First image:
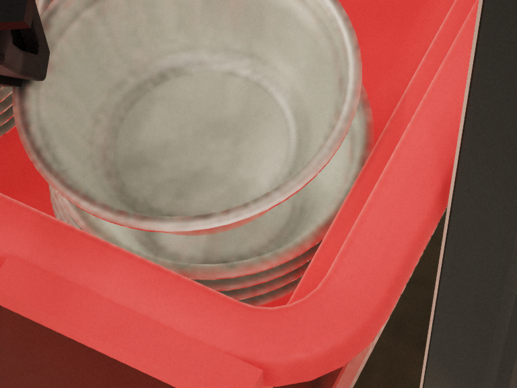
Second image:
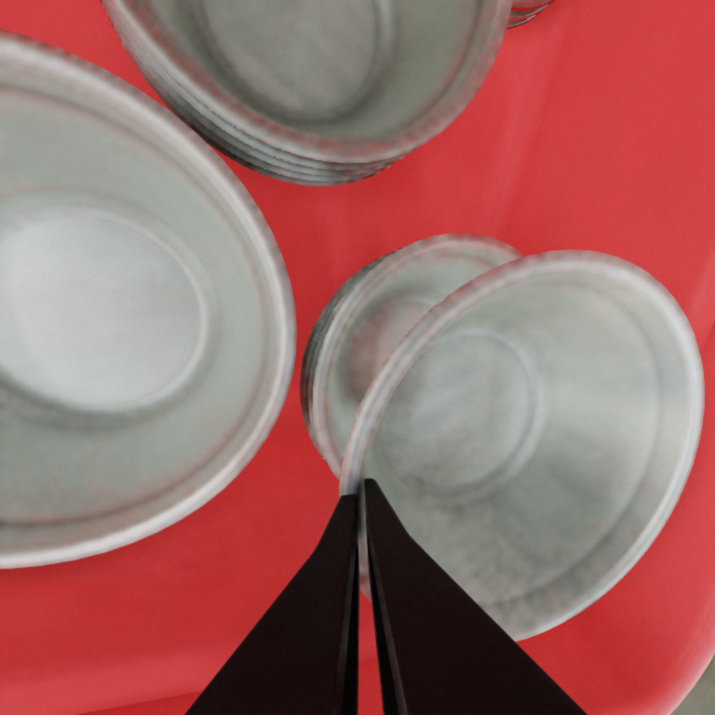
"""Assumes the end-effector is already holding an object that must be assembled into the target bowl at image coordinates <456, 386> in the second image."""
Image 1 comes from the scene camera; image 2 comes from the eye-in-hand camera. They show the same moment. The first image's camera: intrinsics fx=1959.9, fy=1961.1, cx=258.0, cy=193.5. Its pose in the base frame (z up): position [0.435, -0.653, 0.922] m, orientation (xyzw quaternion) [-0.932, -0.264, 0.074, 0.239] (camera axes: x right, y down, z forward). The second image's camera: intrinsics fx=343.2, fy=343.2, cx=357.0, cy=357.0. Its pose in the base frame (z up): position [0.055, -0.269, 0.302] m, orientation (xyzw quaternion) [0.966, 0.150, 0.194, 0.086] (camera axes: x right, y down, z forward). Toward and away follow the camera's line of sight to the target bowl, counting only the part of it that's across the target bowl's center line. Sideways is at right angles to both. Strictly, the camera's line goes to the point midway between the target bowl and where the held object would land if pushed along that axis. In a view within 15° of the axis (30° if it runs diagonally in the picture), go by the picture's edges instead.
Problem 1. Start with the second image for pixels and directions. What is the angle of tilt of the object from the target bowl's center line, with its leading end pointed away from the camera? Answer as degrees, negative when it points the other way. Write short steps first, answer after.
Leading end at (460, 413)
50 mm back along its center line: (537, 465)
If it were straight, that would be at (546, 464)
The difference has a component of 7.3 px nearer to the camera
At about 1.81 px/mm, that's 7.3 / 1.81 = 4.0 mm
Its rear end leans asin(4.0 / 50) = 5° that way, so its leading end points further from the camera
So: +5

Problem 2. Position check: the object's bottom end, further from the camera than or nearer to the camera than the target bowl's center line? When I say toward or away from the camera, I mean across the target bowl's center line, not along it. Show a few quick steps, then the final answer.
The second image: leading end at (460, 413), target bowl at (456, 386)
The first image: leading end at (201, 145), target bowl at (209, 129)
Let g be the gap along the axis, d the offset away from the second image's camera, and s the offset downward in the second image
s ≈ 11.0 mm
In the second image it looks 7.7 mm out along the axis: 0.65 g + 0.76 d - 0.04 s = 7.7
In the first image it looks -6.8 mm out along the axis: 0.51 g - 0.62 d - 0.59 s = -6.8
Solving: g = 6.1 mm, d = 5.5 mm
So: further

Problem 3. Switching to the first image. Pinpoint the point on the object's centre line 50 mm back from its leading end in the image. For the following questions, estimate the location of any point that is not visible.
(187, 83)

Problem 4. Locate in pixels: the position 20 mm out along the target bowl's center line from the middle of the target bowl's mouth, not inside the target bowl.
(208, 106)

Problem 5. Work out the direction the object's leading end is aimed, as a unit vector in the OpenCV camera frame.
[0.09, 0.51, 0.86]

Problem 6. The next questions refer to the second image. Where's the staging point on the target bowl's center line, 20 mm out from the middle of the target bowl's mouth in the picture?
(483, 399)

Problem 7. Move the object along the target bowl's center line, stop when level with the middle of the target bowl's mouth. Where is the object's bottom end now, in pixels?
(453, 409)

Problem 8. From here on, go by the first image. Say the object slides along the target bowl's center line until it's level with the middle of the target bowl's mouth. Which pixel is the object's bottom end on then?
(202, 152)

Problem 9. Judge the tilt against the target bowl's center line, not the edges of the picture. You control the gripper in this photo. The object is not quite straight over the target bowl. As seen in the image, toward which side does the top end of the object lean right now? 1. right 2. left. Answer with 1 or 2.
2

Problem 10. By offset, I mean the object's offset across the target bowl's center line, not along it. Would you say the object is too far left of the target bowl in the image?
Yes

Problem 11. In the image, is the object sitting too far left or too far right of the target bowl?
Left
